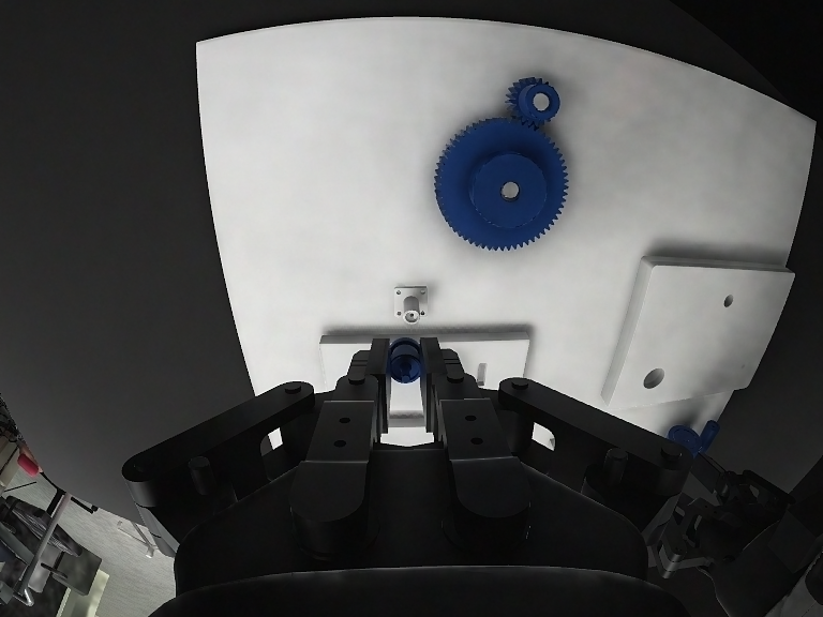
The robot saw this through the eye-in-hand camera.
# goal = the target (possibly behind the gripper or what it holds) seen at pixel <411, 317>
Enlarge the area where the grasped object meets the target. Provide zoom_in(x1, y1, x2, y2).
zoom_in(350, 290, 480, 420)
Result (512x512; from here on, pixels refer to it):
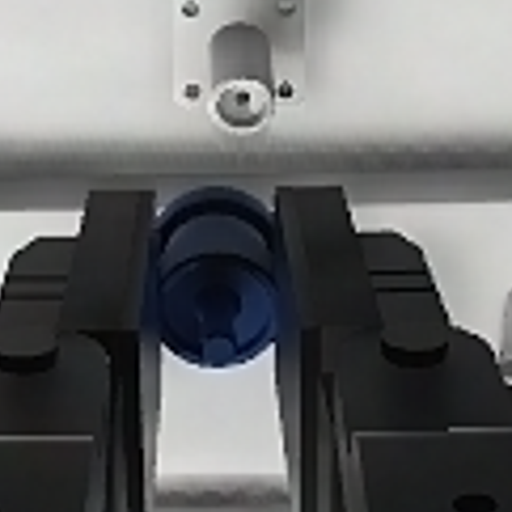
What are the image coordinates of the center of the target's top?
(242, 106)
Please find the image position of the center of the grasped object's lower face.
(216, 244)
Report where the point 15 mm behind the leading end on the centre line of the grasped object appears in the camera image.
(217, 312)
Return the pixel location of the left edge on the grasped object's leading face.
(149, 247)
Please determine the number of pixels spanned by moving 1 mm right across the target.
8.1
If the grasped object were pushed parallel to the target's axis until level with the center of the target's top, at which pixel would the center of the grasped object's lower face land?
(212, 113)
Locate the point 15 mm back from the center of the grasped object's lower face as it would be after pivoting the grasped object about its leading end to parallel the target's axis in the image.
(218, 330)
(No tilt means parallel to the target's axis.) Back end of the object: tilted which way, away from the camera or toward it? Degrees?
Toward the camera, 9°
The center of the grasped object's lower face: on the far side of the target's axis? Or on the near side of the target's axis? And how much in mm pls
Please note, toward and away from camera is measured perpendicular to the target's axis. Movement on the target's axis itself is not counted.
0.7 mm to the far side
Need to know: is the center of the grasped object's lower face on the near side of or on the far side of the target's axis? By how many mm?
0.7 mm to the far side
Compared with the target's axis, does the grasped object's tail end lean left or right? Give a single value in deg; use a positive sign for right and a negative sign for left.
0
